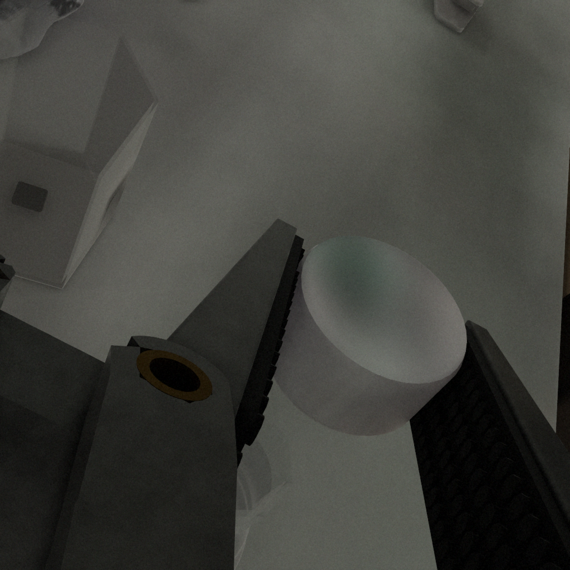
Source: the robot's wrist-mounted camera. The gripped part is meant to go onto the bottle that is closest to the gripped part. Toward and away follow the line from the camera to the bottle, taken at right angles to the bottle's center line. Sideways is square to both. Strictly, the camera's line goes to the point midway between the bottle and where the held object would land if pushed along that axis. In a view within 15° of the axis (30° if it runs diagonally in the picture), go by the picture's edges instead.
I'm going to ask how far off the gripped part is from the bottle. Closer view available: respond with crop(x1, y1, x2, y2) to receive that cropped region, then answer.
crop(110, 220, 460, 570)
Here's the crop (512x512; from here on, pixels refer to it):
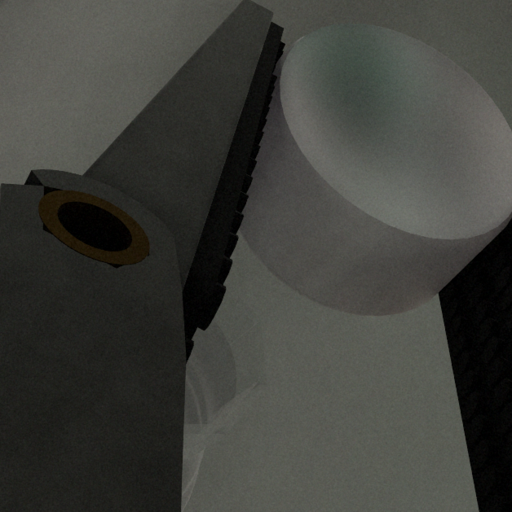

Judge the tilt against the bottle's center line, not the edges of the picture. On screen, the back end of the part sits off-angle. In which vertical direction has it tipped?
Up

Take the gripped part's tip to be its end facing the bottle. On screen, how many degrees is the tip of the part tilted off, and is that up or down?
7.1°, down

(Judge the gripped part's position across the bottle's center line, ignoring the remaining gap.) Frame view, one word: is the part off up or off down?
up

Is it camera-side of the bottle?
No.

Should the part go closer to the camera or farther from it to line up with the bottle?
Closer

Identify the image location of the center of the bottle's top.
(187, 347)

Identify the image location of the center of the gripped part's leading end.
(337, 208)

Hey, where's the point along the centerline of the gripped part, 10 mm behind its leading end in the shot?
(372, 164)

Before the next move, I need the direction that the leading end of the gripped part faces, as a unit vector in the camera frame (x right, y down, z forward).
[-0.38, 0.63, 0.68]

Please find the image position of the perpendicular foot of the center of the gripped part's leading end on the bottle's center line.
(299, 249)

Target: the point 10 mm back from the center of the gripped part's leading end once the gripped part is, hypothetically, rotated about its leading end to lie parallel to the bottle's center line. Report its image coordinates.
(376, 173)

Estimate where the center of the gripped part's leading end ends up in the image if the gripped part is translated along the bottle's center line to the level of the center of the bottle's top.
(222, 309)
